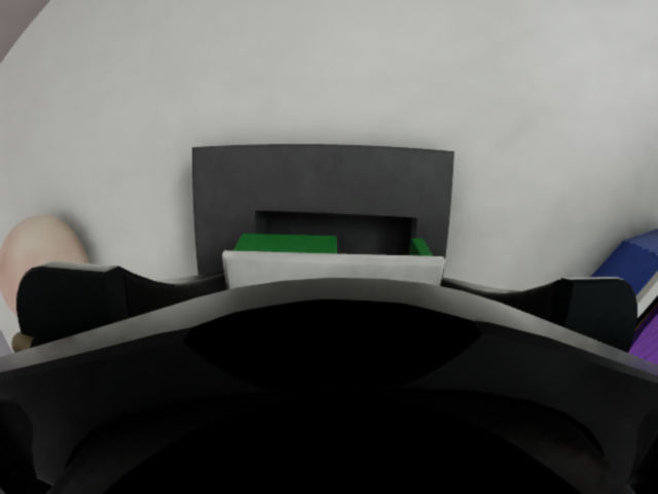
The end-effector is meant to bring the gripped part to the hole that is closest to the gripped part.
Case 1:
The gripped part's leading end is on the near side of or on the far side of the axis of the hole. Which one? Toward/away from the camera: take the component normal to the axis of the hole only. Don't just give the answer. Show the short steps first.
Leading end at (330, 297), hole at (332, 276)
Gap along the axis ≈ 10.7 mm
Pushed straight in, it lands at (334, 286)
Its miss has a component of 8.8 px to the far side
Scale that way ≈ 2.5 px/mm
Offset = 8.8 / 2.5 = 3.5 mm
So: Far side
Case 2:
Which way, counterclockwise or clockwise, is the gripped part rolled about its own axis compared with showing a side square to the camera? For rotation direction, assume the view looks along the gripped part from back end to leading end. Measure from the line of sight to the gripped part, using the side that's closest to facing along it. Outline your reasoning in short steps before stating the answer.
Across its leading end, its midline runs from (248, 294) to (412, 298)
Square to the camera, that would run from (248, 296) to (413, 295)
So it's rolled about 2° clockwise
So: Clockwise
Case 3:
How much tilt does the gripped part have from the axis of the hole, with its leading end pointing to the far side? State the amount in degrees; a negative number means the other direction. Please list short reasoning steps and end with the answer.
If it were straight, the gripped part would be seen about 24° from end-on
It's seen about 34° from end-on
Its back end leans 34 - 24 = 10° to the far side, so its leading end points to the near side
So: -10
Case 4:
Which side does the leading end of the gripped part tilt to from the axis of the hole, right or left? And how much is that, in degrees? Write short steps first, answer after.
Leading end at (330, 297)
10 mm back along its center line: (331, 314)
If it were straight, that would be at (327, 309)
The difference has a component of 5.0 px right
At about 3.14 px/mm, that's 5.0 / 3.14 = 1.6 mm
Its back end leans asin(1.6 / 10) = 9° that way, so its leading end points left
So: 9 degrees left
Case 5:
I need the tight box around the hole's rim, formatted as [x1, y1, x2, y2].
[255, 210, 417, 336]
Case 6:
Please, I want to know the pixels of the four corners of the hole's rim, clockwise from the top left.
(255, 210), (417, 217), (404, 336), (259, 325)
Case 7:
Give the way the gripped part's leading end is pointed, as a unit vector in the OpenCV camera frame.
[0.00, -0.43, 0.90]
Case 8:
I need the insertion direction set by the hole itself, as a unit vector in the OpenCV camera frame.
[0.12, -0.25, 0.96]
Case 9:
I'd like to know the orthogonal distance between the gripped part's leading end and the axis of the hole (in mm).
3.9
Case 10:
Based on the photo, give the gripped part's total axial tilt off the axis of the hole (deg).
13
